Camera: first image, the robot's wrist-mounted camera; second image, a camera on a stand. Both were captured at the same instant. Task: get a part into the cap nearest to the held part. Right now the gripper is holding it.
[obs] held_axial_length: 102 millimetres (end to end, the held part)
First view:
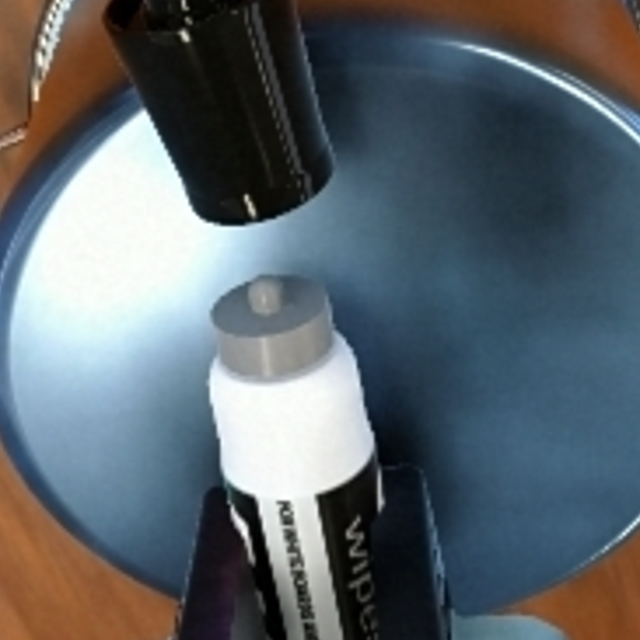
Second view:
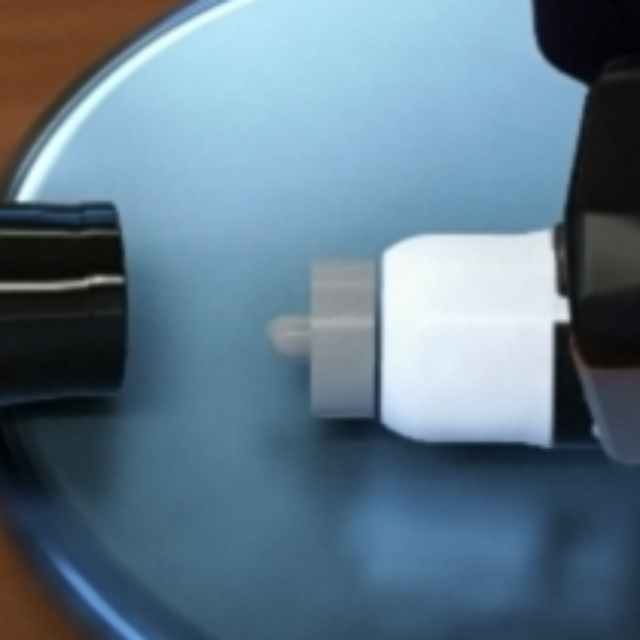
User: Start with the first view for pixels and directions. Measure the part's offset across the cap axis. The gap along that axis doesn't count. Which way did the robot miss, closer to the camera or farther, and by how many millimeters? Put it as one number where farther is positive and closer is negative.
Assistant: +2.0 mm
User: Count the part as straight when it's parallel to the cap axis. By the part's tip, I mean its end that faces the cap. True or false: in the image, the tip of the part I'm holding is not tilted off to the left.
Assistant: True
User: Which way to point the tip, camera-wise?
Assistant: Toward the camera.
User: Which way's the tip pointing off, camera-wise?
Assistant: Away from the camera.
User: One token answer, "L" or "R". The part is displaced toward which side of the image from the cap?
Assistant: L
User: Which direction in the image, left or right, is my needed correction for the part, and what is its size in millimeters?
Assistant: Right, 3.3 mm
